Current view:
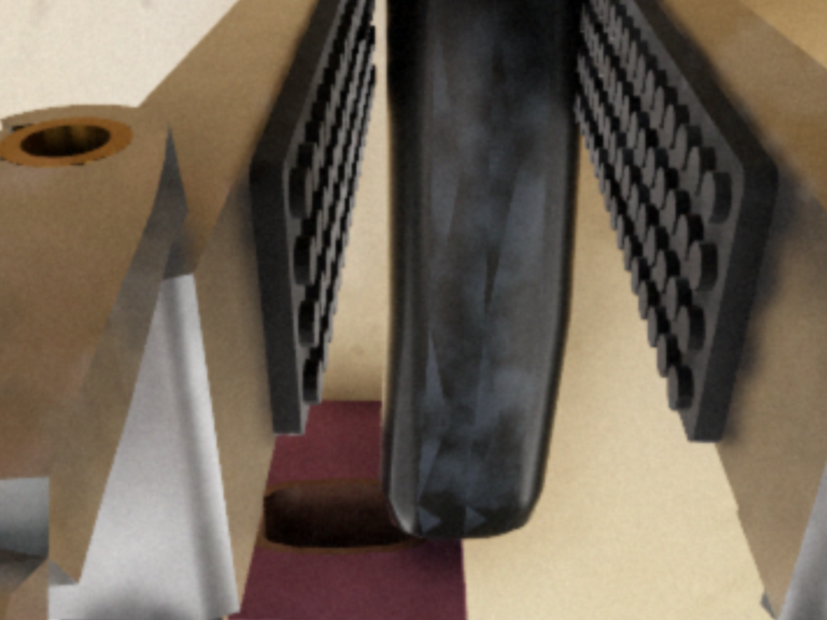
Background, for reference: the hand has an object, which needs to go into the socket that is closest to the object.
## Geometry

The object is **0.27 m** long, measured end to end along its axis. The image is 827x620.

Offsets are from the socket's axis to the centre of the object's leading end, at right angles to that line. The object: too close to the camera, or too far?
Too close
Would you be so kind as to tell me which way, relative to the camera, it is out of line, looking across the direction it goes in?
Toward the camera
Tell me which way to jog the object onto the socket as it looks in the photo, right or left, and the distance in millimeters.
Left, 20 millimeters
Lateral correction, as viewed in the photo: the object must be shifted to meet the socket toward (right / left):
Left
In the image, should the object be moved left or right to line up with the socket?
Left
